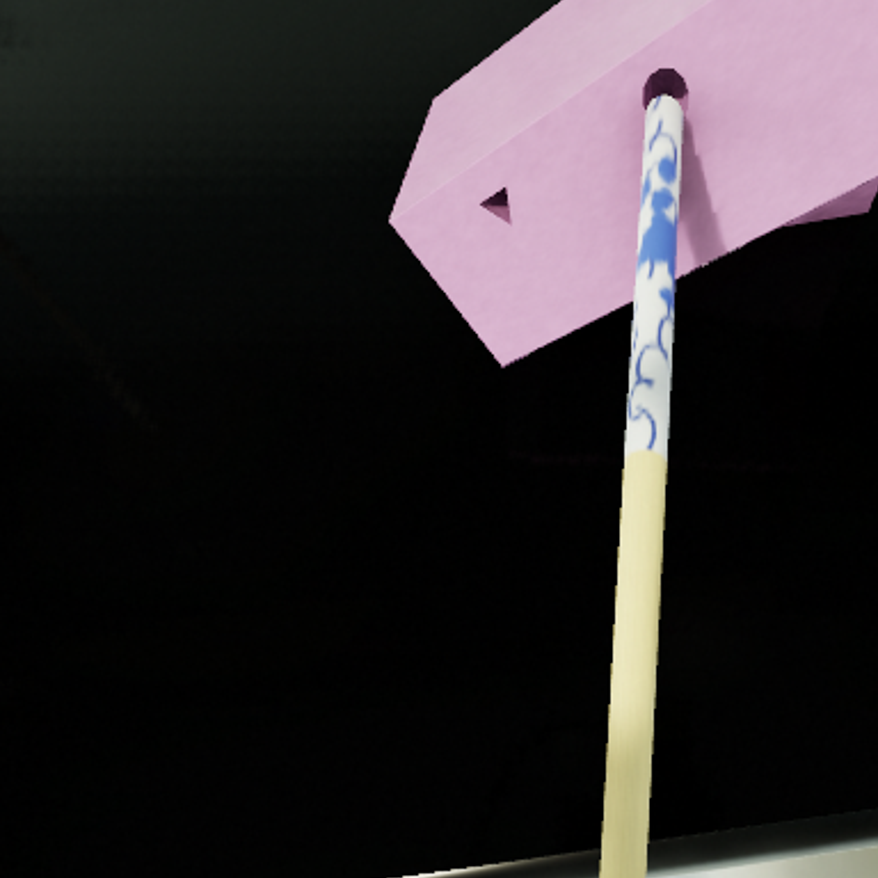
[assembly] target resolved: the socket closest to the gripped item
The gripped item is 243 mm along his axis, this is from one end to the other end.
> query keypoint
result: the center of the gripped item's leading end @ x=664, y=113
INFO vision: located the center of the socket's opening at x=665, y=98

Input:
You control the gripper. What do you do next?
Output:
Tilt the gripped item's back end 13 deg toward the viewer, pivoting on its leading end. Shift the gripped item 2 mm toward the viewer. Then guide it straight in.
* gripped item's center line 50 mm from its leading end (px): x=652, y=335
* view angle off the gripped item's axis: 35 deg
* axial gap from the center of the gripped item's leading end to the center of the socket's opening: 1 mm
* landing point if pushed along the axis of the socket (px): x=664, y=111
